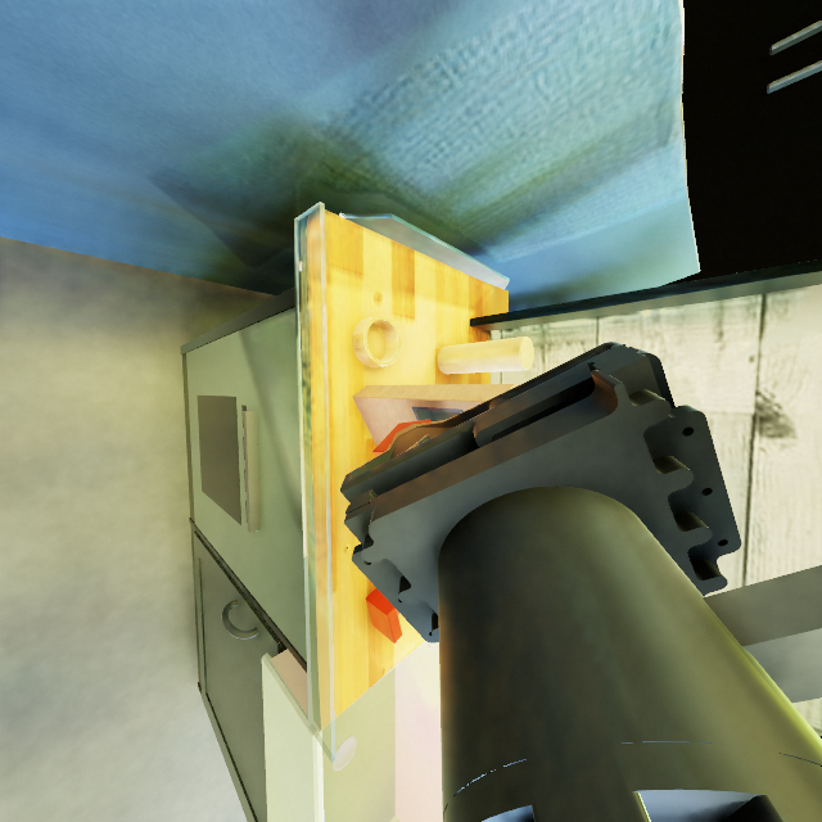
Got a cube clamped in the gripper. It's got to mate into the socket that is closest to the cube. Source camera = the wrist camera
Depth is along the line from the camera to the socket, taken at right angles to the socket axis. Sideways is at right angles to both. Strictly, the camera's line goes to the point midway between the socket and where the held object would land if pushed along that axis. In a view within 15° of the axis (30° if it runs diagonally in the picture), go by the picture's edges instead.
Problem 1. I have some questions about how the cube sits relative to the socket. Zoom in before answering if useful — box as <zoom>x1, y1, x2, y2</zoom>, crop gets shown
<zoom>380, 360, 510, 490</zoom>
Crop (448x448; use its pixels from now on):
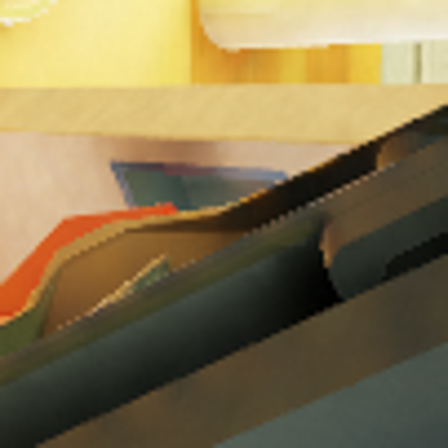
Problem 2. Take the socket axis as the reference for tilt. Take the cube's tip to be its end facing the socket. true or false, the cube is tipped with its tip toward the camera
true
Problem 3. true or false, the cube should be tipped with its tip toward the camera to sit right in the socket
false
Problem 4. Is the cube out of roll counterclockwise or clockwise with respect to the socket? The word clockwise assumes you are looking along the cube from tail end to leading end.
counterclockwise
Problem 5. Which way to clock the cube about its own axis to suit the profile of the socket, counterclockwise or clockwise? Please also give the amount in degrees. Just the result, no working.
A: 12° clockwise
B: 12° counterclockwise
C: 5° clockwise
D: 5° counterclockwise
A
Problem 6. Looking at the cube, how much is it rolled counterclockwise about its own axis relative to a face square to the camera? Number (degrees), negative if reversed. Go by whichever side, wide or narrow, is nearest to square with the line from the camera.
-28
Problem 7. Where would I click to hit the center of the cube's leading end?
[157, 269]
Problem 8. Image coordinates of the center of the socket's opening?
[222, 249]
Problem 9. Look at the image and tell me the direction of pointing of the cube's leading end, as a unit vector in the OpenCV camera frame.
[0.58, -0.61, 0.54]
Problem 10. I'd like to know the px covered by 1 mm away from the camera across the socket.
3.2
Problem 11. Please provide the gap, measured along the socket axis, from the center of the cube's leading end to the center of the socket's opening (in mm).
11.5
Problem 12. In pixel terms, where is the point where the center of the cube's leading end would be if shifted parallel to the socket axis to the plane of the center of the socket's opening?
[192, 233]
